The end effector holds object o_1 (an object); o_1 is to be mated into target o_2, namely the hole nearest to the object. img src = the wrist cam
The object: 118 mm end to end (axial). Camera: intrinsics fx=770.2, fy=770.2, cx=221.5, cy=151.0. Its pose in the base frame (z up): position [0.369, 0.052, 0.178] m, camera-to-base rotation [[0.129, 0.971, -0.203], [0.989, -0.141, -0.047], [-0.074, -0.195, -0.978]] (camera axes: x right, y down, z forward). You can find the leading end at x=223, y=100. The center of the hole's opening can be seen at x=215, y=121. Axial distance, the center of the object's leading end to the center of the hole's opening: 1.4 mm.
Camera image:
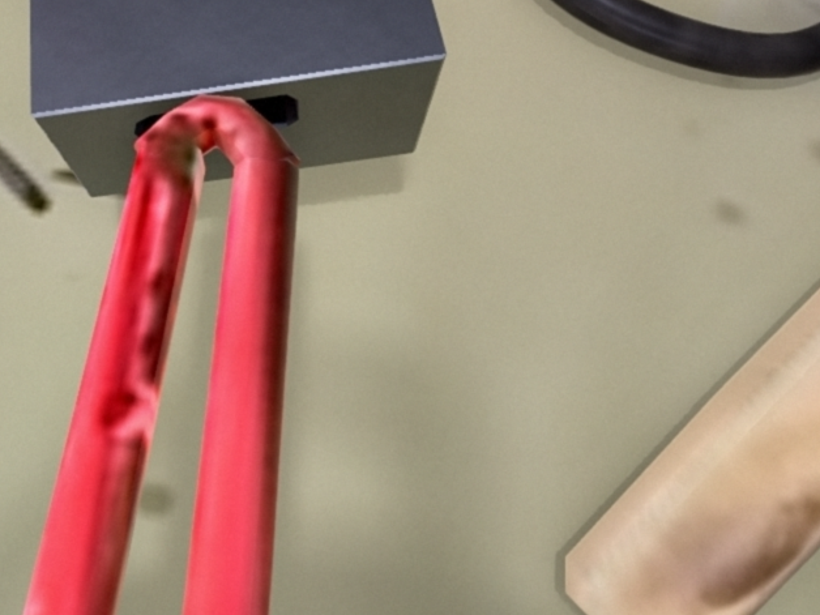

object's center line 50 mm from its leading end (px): x=156, y=499
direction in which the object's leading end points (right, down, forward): [0.14, -0.87, 0.47]
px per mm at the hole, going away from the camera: 3.1
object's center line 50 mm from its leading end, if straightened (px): x=273, y=502
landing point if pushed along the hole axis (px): x=221, y=91
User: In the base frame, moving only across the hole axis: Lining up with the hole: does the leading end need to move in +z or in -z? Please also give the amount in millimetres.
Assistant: -z, 8.6 mm
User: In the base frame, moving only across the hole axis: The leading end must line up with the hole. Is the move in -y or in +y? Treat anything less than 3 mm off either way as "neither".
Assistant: neither
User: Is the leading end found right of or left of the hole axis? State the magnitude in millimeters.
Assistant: right, 1.4 mm
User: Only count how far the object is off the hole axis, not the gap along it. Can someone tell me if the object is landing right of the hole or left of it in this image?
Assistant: It's landing right of it.
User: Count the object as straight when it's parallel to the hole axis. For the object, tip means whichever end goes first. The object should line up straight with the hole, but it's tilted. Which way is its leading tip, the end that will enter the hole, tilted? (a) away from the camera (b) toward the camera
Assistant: a
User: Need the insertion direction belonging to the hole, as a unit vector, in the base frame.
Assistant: [-0.98, 0.00, -0.22]
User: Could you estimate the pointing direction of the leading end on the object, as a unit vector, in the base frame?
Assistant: [-0.92, 0.24, -0.31]
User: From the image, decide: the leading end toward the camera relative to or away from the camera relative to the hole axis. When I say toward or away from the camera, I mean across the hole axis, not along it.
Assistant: toward
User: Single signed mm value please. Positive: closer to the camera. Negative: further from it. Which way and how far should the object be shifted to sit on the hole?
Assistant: -8.9
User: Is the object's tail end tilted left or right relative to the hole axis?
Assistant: left
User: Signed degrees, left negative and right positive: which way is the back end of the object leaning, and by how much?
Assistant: -14°
